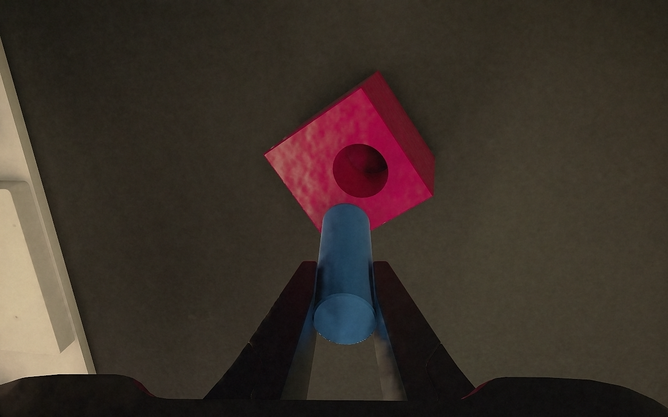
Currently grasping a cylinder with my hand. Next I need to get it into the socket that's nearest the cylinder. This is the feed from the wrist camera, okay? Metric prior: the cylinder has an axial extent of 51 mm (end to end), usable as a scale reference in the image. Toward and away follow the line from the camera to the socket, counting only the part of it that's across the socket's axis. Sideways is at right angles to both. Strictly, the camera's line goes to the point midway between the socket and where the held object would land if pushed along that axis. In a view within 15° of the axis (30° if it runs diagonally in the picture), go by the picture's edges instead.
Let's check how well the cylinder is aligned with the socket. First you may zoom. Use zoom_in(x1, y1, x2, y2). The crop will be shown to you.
zoom_in(240, 100, 540, 400)
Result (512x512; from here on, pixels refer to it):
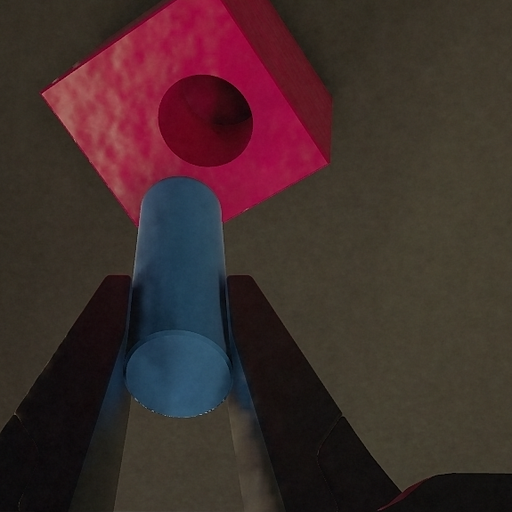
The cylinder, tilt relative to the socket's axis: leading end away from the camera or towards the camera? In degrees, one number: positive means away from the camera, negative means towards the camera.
-1
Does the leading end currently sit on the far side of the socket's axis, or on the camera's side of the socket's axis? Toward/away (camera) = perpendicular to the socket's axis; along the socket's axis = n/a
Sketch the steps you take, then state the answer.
Leading end at (180, 211), socket at (205, 121)
Gap along the axis ≈ 19.9 mm
Pushed straight in, it lands at (196, 175)
Its miss has a component of 52.8 px away from the camera
Scale that way ≈ 4.27 px/mm
Offset = 52.8 / 4.27 = 12.4 mm
=> far side
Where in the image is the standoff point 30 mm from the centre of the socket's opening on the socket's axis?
(180, 170)
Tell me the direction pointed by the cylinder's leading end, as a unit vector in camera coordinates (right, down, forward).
[0.03, -0.45, 0.89]
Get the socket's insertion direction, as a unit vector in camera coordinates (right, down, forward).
[0.20, -0.37, 0.91]
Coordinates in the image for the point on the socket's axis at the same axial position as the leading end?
(189, 152)
